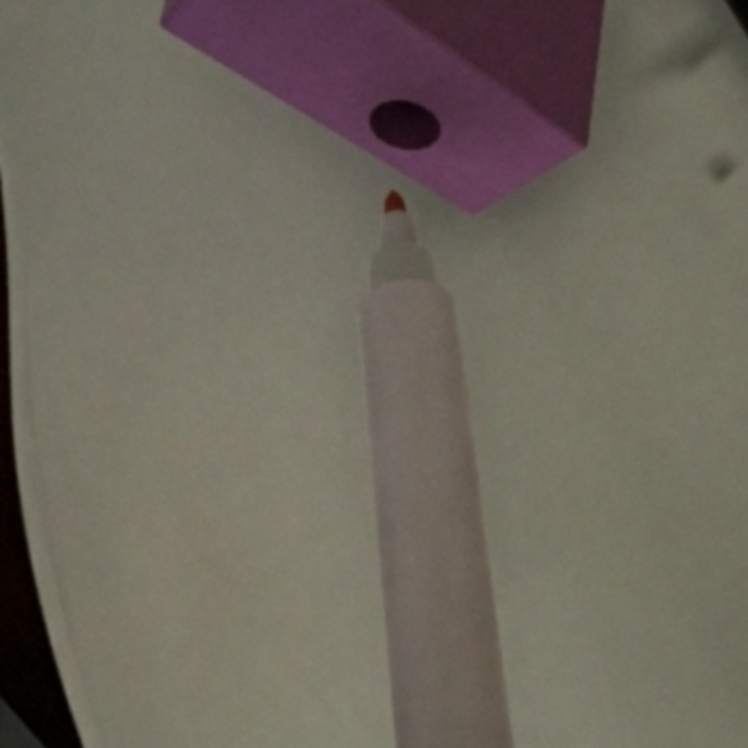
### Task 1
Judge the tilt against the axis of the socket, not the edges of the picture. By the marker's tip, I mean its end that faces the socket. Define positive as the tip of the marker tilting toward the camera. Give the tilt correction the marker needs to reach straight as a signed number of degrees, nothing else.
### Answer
11
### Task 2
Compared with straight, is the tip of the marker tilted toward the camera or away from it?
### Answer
The tip is tilted 11° away from the camera.
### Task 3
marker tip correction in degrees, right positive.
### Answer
12
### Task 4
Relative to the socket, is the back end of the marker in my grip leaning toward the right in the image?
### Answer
Yes
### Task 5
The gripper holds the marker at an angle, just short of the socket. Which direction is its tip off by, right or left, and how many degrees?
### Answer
Left, 12 degrees
